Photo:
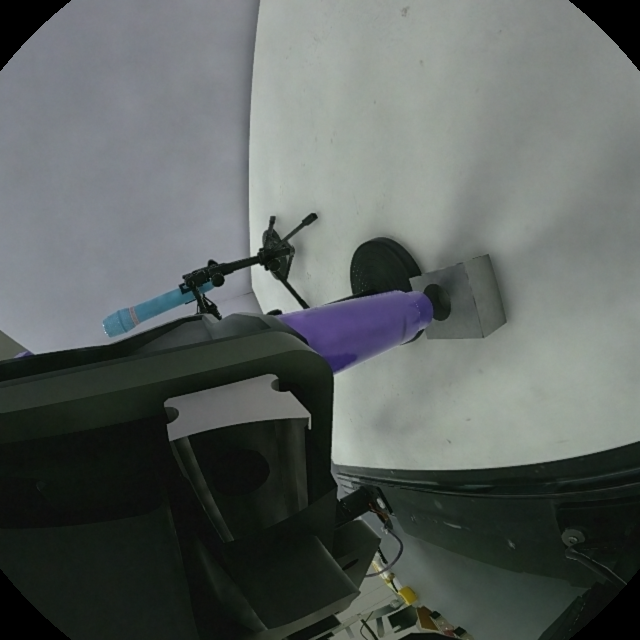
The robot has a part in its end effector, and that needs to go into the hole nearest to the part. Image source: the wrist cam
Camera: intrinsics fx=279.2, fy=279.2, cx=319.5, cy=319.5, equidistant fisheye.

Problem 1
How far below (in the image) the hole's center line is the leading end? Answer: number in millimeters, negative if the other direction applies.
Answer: -0.5

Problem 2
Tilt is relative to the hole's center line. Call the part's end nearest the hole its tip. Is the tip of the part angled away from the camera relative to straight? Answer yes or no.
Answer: yes

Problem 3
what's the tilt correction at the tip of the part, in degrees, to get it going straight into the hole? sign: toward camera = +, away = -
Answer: +16°

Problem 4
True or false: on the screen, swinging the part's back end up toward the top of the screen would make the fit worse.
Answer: True

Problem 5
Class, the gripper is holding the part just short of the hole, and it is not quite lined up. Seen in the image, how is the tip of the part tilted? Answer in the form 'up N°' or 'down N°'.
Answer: down 2°
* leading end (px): (417, 310)
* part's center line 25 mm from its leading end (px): (394, 317)
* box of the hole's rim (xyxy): [422, 283, 451, 320]
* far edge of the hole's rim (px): (425, 307)
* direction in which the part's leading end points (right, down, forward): [0.79, -0.21, 0.57]
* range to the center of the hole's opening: 19.8 cm
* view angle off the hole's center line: 47°
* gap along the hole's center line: 18.9 mm
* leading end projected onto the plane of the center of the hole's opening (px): (436, 301)
